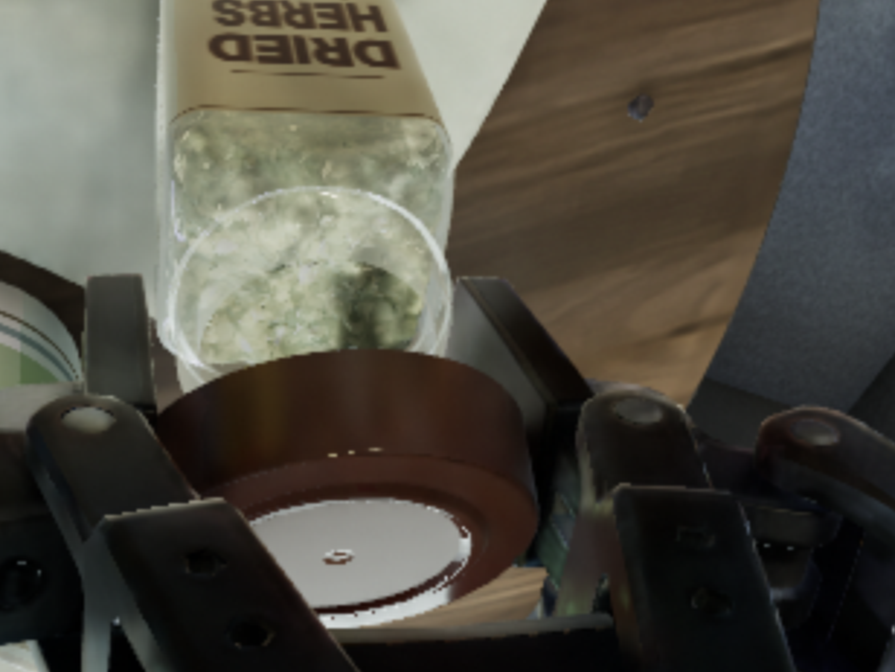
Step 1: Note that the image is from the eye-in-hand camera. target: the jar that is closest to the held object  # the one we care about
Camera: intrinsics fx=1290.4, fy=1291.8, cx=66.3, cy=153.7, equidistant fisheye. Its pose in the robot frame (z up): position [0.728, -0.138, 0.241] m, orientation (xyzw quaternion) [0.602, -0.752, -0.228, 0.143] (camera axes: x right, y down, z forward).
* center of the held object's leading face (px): [329, 459]
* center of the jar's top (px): [318, 355]
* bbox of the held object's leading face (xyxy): [131, 346, 523, 546]
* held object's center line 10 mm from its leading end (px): [337, 537]
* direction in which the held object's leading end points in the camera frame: [0.02, -0.72, 0.69]
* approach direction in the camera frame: [0.06, -0.51, 0.86]
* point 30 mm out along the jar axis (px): [342, 521]
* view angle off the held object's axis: 60 deg
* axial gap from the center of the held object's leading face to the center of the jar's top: 0.0264 m
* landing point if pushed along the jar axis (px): [308, 316]
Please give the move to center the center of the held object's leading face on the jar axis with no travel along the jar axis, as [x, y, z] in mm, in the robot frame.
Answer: [-6.9, -0.4, 0.0]
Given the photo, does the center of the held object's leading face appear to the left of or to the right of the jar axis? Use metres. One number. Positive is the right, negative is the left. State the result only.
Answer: -0.0005
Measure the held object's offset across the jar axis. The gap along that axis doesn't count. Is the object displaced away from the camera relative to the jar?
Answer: No
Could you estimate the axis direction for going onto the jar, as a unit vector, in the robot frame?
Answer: [0.00, 0.00, -1.00]
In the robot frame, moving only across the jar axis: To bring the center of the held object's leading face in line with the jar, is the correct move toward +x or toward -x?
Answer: -x
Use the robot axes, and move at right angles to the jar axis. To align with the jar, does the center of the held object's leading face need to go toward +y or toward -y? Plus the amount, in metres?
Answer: 0.0004 m -y
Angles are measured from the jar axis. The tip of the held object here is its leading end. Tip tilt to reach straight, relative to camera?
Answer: 15° away from the camera.
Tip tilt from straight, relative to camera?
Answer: 15° toward the camera.
